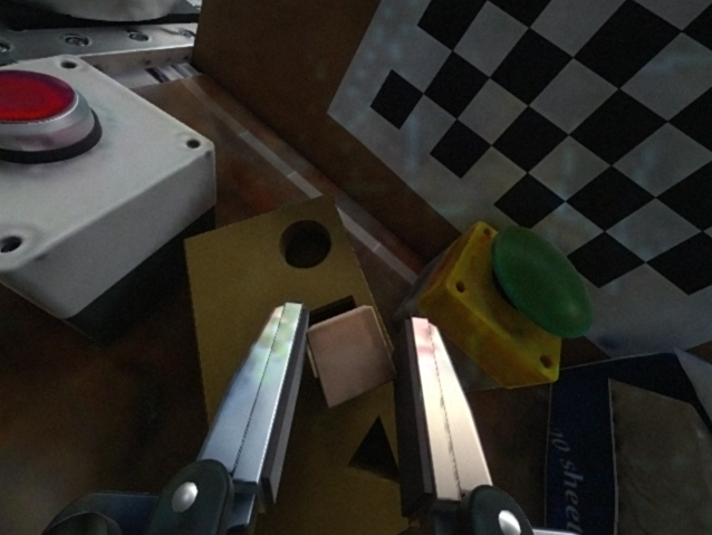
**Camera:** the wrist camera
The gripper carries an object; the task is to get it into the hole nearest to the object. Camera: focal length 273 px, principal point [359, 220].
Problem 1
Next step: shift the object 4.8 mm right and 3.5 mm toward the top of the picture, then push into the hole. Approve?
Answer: Not yet. That move goes the wrong way. Tilt the object's tail end 4° left and 9° toward the top of the picture, pivoting on its leading end. Move the object 4.8 mm left and 3.5 mm toward the top of the picture. Then push it straight in.
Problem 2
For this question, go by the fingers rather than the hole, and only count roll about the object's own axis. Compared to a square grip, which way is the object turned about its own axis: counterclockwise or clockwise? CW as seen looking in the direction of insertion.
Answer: counterclockwise
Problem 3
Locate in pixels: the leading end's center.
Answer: [347, 344]
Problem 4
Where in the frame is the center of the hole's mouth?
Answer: [334, 333]
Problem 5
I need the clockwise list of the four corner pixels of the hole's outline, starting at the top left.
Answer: [297, 316], [352, 294], [373, 352], [315, 378]
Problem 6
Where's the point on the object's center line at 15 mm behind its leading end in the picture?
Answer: [350, 352]
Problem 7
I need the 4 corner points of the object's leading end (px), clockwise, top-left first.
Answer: [310, 325], [364, 304], [385, 362], [329, 387]
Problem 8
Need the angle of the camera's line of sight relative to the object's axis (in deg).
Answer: 8°
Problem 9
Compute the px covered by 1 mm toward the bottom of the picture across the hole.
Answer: 3.0
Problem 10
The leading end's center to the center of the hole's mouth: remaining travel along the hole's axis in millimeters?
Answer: Hard to tell when looking along the axis: about 4 to 15 mm. A side view would settle it.
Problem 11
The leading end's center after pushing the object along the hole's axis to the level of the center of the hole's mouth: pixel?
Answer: [348, 344]
